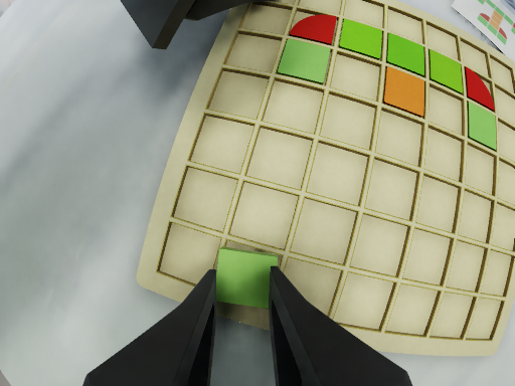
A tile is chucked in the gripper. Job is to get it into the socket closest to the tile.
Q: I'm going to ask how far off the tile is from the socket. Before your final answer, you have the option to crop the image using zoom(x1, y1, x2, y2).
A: zoom(160, 200, 300, 340)
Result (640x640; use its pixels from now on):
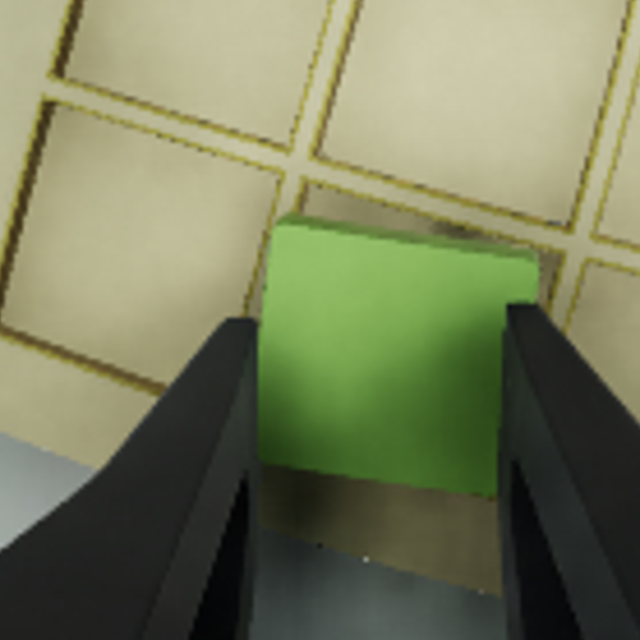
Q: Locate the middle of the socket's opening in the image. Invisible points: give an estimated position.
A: (397, 341)
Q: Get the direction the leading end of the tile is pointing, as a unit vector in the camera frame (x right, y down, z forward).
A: [0.01, -0.07, 1.00]
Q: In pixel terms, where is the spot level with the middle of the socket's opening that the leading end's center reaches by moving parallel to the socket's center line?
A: (395, 343)
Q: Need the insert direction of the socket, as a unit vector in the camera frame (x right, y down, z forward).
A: [0.06, 0.13, 0.99]
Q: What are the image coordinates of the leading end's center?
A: (391, 351)
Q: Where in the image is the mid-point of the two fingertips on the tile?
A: (378, 360)
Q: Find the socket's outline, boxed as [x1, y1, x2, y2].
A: [239, 181, 562, 494]
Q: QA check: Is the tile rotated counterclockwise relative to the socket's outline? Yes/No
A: Yes
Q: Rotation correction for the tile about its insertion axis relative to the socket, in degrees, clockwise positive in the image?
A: +7
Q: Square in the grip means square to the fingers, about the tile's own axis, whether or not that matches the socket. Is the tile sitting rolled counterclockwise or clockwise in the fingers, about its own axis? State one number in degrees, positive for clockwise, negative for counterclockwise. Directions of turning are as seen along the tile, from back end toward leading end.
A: 7
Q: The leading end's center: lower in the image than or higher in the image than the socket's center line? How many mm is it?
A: lower, 0.2 mm
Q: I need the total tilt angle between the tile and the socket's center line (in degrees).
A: 12 degrees
